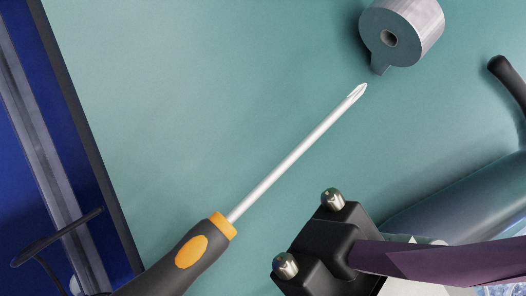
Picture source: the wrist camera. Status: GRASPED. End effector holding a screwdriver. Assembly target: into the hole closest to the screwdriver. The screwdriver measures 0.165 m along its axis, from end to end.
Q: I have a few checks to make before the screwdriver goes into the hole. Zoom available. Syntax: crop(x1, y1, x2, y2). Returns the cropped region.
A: crop(310, 0, 450, 140)
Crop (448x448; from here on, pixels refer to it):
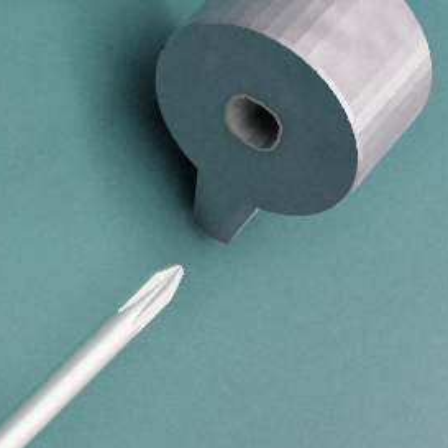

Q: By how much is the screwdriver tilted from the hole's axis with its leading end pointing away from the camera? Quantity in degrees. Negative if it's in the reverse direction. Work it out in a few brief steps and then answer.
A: If it were straight, the screwdriver would be seen about 57° from end-on
It's seen about 63° from end-on
Its tail end leans 63 - 57 = 6° farther from the camera, so its leading end points closer to the camera
So: -6

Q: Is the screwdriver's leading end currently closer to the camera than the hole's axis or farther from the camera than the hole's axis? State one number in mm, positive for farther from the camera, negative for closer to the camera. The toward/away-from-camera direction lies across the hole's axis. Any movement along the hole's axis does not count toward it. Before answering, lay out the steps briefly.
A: Leading end at [179, 267], hole at [252, 123]
Gap along the axis ≈ 30.4 mm
Pushed straight in, it lands at [309, 122]
Its miss has a component of 38.0 px closer to the camera
Scale that way ≈ 4.82 px/mm
Offset = 38.0 / 4.82 = 7.9 mm
So: -7.9

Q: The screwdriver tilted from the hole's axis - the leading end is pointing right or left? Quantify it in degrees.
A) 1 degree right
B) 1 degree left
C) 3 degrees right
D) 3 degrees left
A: C
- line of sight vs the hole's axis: 52 degrees
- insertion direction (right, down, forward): [0.65, -0.69, 0.34]
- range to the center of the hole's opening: 23.5 cm
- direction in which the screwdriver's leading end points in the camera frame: [0.70, -0.68, 0.23]
